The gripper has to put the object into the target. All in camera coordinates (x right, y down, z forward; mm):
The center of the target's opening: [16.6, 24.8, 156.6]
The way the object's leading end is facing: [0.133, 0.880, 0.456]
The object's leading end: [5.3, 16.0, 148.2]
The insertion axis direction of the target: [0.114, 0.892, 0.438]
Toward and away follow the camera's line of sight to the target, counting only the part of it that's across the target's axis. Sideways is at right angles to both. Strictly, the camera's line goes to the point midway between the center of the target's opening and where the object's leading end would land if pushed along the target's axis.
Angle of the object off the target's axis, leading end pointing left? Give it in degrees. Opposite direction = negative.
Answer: -1
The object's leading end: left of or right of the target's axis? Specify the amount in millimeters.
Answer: left, 9.9 mm
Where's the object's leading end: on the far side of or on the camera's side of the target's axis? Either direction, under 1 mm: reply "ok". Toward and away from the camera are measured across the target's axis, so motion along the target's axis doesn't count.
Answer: camera's side
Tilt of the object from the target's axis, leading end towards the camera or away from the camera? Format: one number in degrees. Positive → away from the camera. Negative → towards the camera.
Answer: 1
